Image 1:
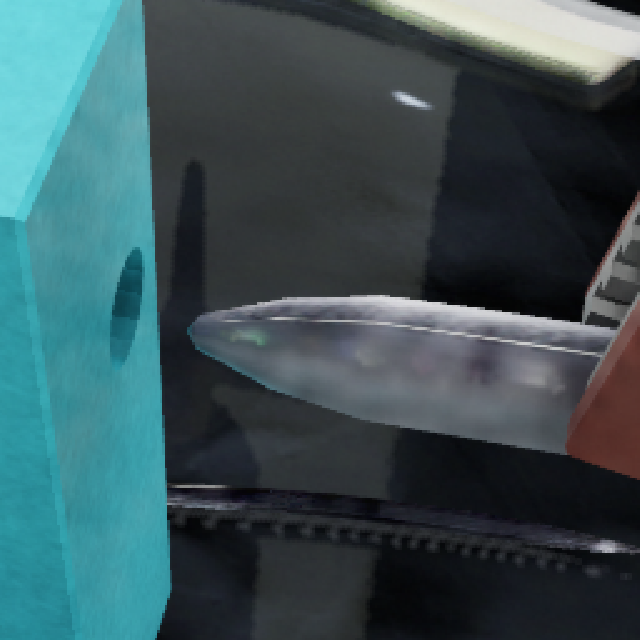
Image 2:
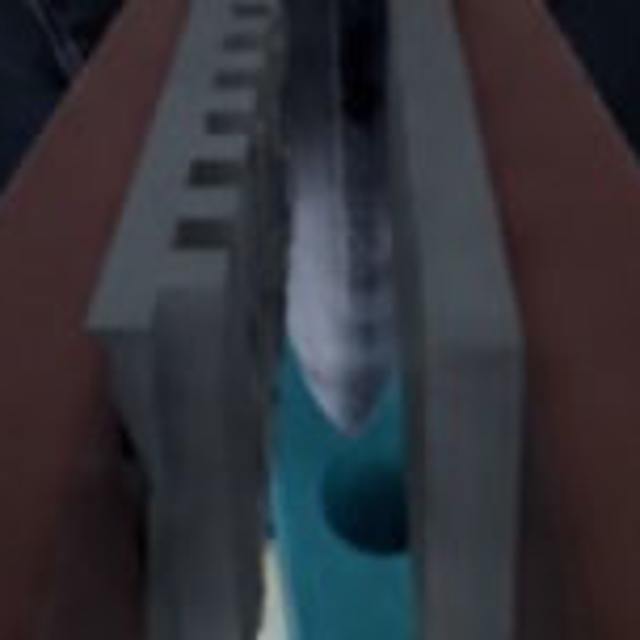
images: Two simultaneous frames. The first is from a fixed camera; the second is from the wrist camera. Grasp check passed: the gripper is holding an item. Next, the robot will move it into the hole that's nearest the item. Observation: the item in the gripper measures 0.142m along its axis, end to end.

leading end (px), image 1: (187, 329)
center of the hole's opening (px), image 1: (127, 309)
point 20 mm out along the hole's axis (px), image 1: (357, 353)
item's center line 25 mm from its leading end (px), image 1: (477, 378)
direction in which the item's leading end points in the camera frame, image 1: [-0.95, -0.17, 0.27]
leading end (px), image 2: (353, 429)
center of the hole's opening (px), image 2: (379, 494)
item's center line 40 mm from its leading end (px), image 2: (341, 68)
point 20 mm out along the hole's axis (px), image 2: (381, 340)
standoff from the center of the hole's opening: 5 mm
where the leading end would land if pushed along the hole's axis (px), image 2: (354, 463)
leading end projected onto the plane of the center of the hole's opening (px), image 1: (134, 319)

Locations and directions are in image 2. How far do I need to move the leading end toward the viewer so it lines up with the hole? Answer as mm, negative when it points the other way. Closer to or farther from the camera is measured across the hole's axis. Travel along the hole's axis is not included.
3

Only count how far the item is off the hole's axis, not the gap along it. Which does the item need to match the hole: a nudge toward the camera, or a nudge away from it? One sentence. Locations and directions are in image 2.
It needs a nudge toward the camera.

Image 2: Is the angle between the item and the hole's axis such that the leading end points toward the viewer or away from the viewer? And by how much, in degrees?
away, 1.1 degrees

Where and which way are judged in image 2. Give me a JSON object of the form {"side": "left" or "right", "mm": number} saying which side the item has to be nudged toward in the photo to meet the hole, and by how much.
{"side": "right", "mm": 2}

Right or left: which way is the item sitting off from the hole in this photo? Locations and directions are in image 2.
left

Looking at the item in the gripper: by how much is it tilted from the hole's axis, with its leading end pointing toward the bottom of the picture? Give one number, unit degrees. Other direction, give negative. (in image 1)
1.3

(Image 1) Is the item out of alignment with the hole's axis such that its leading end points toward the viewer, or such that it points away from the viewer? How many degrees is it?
away, 0.2 degrees
